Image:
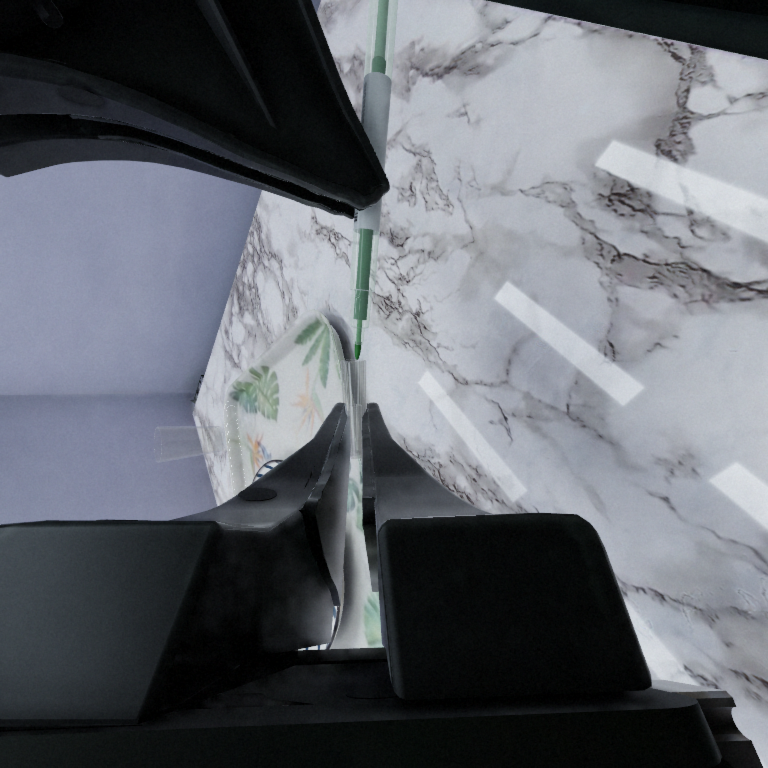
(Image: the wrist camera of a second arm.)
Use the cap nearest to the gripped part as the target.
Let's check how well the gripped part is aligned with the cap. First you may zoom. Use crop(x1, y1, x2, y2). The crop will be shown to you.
crop(310, 280, 410, 380)
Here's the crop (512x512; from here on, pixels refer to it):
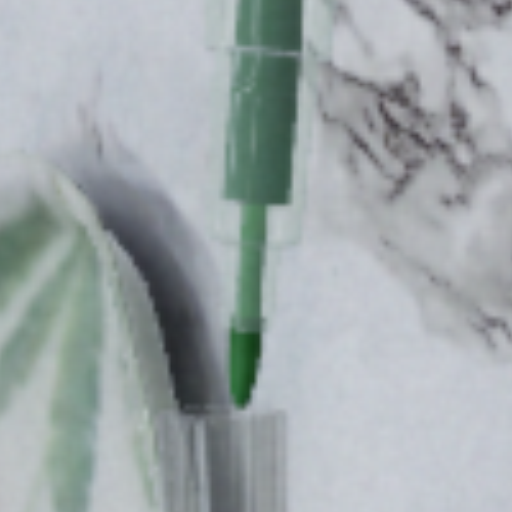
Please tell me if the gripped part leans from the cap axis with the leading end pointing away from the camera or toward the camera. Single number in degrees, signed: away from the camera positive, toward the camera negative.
2.4
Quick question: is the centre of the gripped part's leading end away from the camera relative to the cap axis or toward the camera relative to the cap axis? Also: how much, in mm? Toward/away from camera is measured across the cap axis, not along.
Unclear from this view: probably between 8.0 mm toward and 13.0 mm away. I'd look again from closer, or from another side.
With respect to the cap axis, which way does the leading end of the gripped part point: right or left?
left
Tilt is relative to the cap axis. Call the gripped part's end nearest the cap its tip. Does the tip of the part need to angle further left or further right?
Further right
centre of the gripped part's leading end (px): (240, 410)
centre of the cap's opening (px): (223, 413)
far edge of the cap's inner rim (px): (223, 408)
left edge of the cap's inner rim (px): (169, 413)
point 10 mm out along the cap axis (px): (221, 287)
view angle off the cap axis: 85.2°
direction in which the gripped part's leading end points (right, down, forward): [-0.09, 0.98, 0.18]
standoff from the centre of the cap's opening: 0.6 mm
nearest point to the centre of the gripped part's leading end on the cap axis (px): (223, 405)
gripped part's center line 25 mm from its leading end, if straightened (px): (235, 80)
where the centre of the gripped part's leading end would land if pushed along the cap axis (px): (240, 418)
